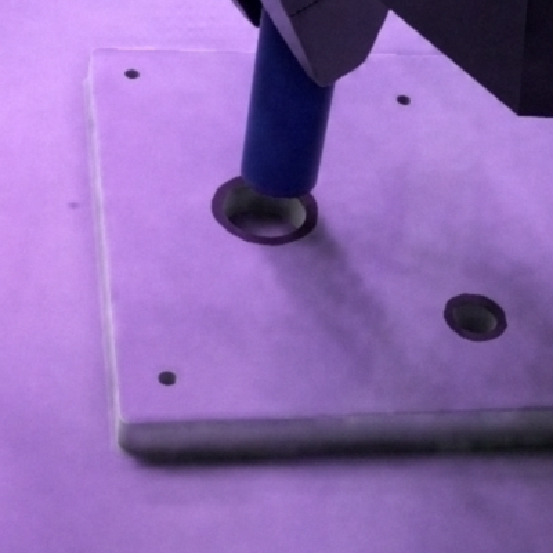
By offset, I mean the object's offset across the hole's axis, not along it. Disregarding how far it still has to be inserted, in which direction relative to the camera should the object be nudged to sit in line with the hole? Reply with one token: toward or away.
toward
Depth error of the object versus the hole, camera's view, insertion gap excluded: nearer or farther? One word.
farther
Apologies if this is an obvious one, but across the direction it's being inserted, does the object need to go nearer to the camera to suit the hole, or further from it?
nearer
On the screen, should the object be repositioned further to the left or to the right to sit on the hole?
It should be repositioned further to the left.
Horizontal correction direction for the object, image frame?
left
